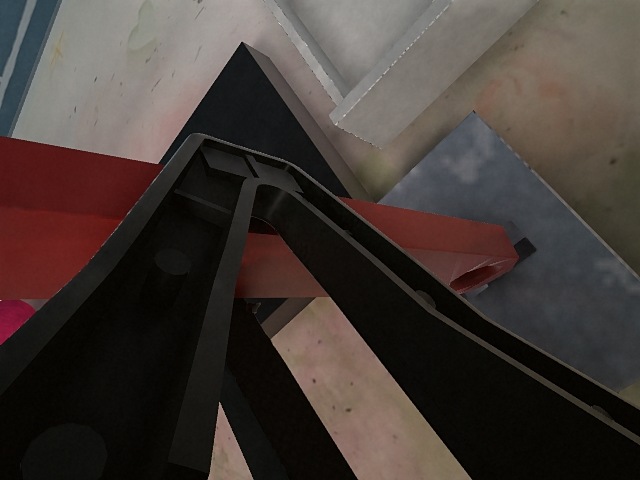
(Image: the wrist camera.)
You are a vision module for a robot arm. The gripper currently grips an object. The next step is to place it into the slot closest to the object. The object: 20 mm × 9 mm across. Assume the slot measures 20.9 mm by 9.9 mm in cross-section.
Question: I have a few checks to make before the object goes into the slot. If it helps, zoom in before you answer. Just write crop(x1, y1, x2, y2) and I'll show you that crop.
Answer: crop(370, 130, 570, 330)
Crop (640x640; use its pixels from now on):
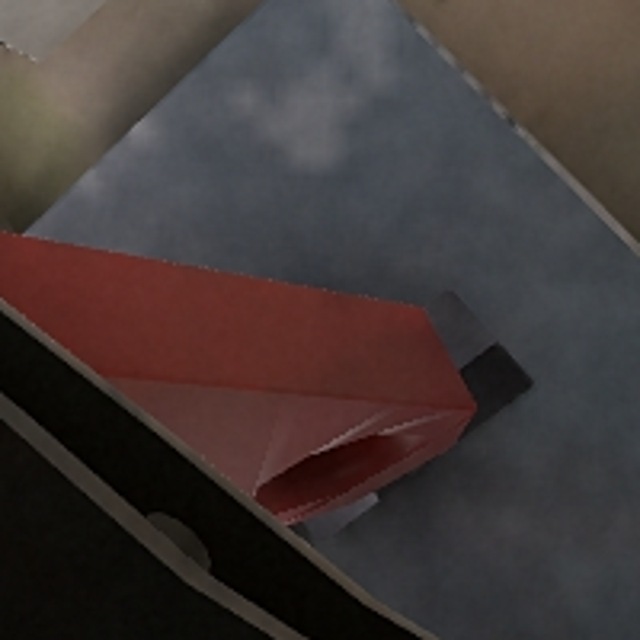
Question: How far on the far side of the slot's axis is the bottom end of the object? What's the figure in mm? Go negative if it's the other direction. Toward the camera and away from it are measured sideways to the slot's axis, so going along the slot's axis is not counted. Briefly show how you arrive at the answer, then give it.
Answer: Leading end at (376, 426), slot at (383, 418)
Gap along the axis ≈ 2.0 mm
Pushed straight in, it lands at (383, 427)
Its miss has a component of 1.3 px toward the camera
Scale that way ≈ 12.82 px/mm
Offset = 1.3 / 12.82 = 0.1 mm
Answer: -0.1
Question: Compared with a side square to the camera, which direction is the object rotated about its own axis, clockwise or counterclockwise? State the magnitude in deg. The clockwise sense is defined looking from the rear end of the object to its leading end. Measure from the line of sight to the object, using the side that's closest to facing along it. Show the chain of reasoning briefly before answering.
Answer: Across its leading end, its midline runs from (351, 377) to (401, 476)
Square to the camera, that would run from (379, 369) to (372, 483)
So it's rolled about 33° counterclockwise
Answer: counterclockwise, 33 deg
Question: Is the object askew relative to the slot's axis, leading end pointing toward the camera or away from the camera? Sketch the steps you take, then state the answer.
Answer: Leading end at (376, 426)
20 mm back along its center line: (221, 414)
If it were straight, that would be at (287, 413)
The difference has a component of 68.3 px away from the camera
At about 14.07 px/mm, that's 68.3 / 14.07 = 4.9 mm
Its rear end leans asin(4.9 / 20) = 14° that way, so its leading end points toward the camera
Answer: toward
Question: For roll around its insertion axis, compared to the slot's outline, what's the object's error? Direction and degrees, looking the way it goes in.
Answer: Clockwise 10°
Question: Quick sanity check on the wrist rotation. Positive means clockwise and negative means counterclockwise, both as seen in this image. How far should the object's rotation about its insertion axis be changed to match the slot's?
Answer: -10°
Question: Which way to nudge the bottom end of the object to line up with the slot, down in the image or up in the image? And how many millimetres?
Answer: up, 0.7 mm
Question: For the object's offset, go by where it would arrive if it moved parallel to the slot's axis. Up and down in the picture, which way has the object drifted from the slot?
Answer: Down
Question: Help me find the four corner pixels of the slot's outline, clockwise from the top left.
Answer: (247, 448), (449, 287), (536, 383), (319, 544)
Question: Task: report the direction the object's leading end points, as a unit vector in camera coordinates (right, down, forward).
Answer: [0.78, 0.07, 0.62]
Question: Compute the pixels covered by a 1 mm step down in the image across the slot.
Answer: 12.4
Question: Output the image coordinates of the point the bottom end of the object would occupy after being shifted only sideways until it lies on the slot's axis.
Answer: (376, 417)
